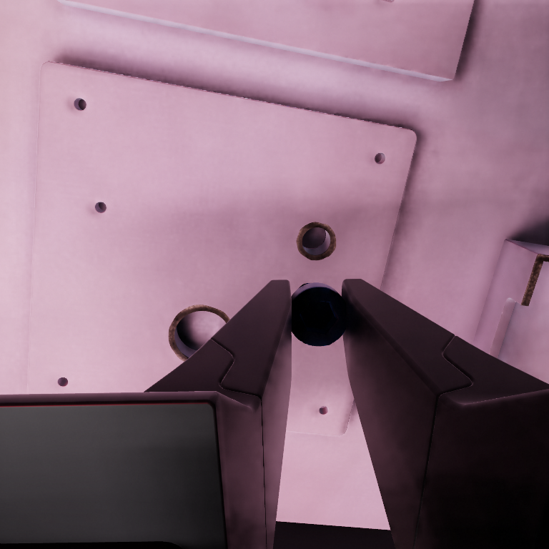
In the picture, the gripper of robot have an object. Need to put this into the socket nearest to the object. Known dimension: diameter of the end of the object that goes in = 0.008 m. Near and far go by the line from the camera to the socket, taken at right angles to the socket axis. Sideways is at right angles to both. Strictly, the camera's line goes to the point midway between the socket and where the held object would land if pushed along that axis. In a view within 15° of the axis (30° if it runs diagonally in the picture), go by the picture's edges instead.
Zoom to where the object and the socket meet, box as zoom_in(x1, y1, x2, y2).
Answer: zoom_in(220, 190, 420, 390)
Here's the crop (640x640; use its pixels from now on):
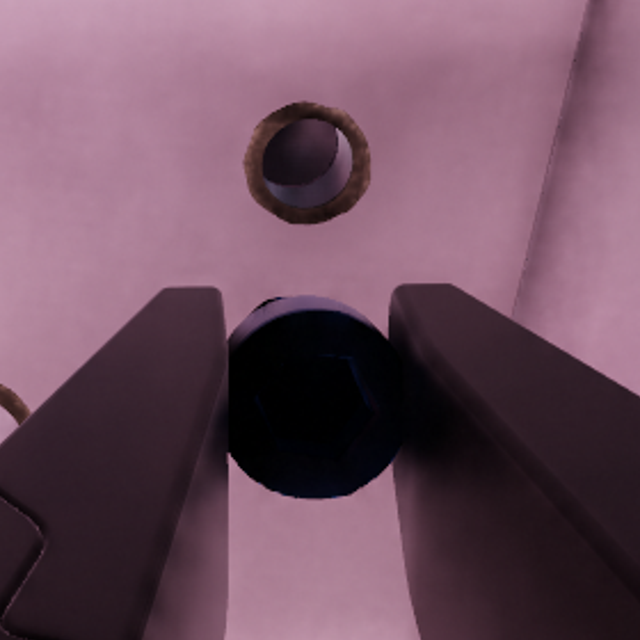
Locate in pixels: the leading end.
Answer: (286, 344)
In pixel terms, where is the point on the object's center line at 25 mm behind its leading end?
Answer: (310, 398)
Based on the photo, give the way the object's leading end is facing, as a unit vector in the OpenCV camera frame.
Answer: [0.01, -0.09, 1.00]
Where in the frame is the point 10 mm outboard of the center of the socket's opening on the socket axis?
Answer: (325, 188)
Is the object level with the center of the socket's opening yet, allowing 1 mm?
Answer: No
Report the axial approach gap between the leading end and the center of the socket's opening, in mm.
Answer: 34.9 mm
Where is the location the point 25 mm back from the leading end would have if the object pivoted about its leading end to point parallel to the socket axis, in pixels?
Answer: (342, 472)
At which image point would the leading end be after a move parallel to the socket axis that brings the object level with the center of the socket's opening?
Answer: (235, 228)
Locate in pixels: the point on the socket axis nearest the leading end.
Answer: (378, 265)
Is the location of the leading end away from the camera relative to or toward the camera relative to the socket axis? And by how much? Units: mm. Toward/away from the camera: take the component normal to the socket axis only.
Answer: Away, 2.2 mm
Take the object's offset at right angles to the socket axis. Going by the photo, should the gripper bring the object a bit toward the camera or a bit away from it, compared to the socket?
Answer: A bit toward the camera, 2.2 mm.
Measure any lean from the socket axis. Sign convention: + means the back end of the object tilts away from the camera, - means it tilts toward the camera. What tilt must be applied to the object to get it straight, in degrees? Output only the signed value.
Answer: +12.7
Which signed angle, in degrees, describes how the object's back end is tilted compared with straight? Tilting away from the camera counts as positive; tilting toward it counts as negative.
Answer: -12.7°
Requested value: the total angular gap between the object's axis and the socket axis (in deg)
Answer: 12.8°
